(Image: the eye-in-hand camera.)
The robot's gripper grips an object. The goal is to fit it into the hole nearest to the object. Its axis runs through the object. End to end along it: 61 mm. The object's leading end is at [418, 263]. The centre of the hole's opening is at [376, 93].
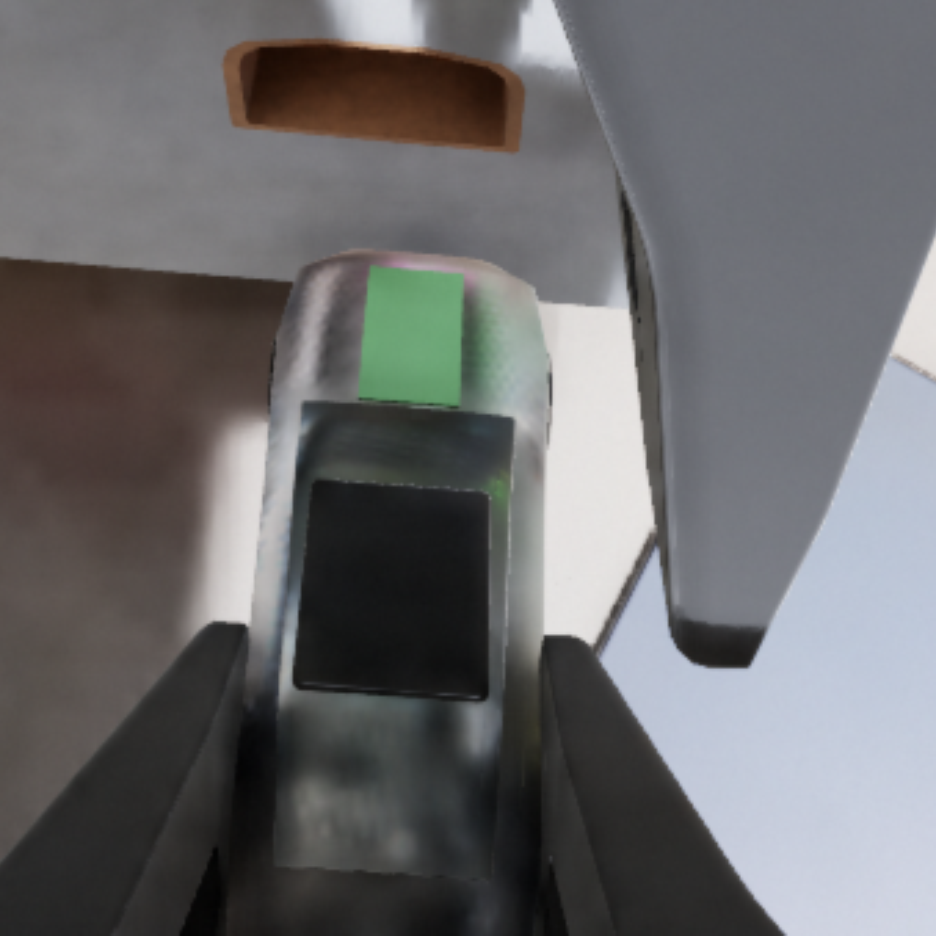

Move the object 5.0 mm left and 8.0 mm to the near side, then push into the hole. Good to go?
Yes. It's already straight, so go ahead.
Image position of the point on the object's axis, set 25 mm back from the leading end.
[403, 518]
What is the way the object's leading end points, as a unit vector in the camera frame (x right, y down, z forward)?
[0.05, -0.77, 0.64]
